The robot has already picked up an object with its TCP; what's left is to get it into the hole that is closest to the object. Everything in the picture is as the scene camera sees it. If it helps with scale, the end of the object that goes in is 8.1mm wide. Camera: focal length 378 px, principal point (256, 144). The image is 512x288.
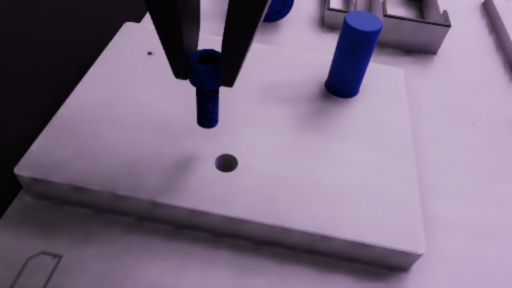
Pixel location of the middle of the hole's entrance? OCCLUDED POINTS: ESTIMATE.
(226, 162)

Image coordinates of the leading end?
(207, 122)

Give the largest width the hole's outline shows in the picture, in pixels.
23 px

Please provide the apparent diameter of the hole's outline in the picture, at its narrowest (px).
18 px

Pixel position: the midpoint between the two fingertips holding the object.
(211, 78)

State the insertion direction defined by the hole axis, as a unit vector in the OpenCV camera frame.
[-0.08, 0.65, 0.76]

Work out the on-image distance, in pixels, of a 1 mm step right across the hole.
2.6

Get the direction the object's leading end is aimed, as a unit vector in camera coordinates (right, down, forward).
[-0.09, 0.68, 0.72]

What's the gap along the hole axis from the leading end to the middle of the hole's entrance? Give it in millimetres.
12.3 mm

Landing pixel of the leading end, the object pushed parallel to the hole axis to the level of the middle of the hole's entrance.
(208, 143)

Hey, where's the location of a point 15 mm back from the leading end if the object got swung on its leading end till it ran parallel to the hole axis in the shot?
(206, 92)

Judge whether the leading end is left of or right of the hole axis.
Left

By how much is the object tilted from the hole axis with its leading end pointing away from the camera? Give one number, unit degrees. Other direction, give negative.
-3

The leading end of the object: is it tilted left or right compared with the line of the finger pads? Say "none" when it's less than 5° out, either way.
none

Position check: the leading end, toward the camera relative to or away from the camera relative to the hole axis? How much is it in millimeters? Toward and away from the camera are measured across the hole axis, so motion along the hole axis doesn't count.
Away, 10.0 mm

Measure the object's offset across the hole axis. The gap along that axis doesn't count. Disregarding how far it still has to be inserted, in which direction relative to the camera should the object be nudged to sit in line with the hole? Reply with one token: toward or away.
toward
